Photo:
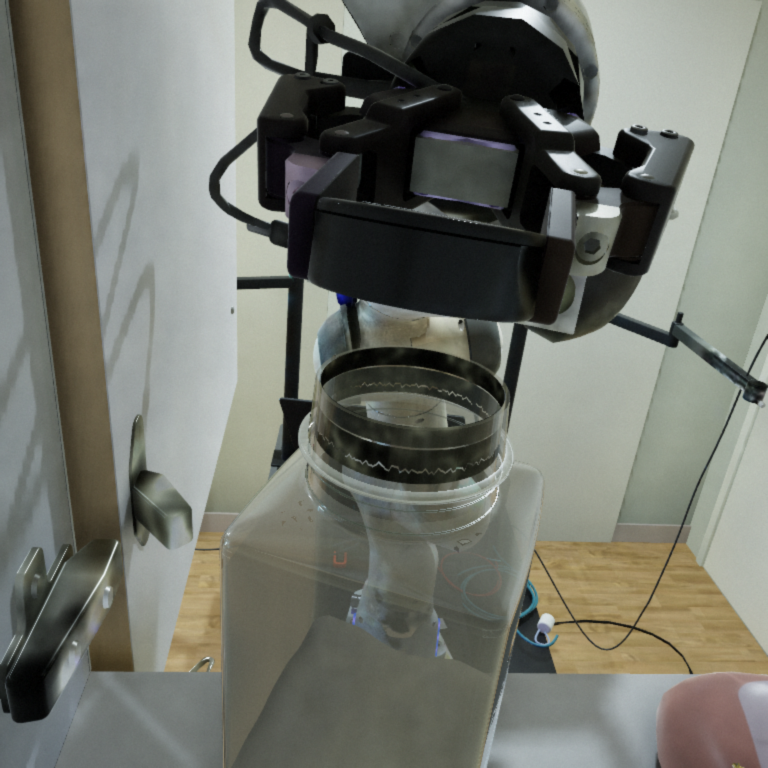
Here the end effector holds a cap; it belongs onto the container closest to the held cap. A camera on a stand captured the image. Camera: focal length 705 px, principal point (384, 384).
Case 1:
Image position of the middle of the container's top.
(412, 382)
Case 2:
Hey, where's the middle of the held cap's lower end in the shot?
(419, 297)
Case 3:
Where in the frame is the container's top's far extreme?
(416, 346)
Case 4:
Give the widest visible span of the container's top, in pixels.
198
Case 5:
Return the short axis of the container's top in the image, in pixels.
84
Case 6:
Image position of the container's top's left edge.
(315, 371)
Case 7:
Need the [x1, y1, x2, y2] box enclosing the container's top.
[314, 345, 510, 430]
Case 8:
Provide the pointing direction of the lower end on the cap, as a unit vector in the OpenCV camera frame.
[-0.16, 0.96, 0.24]
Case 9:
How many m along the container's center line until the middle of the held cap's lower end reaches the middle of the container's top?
0.0211 m
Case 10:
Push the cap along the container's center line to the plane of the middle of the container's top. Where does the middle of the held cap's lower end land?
(410, 376)
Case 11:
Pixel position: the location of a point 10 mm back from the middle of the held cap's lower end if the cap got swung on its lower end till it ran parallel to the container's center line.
(424, 256)
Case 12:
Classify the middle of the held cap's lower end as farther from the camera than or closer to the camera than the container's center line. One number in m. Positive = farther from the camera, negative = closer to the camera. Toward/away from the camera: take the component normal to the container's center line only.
0.0038
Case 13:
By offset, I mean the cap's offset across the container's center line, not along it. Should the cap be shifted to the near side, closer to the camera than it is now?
Yes
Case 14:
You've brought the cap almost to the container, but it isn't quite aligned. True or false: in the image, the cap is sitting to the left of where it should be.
True
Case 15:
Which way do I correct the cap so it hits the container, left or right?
right
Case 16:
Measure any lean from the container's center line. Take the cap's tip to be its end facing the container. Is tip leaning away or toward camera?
toward
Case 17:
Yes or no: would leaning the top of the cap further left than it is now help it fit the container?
yes
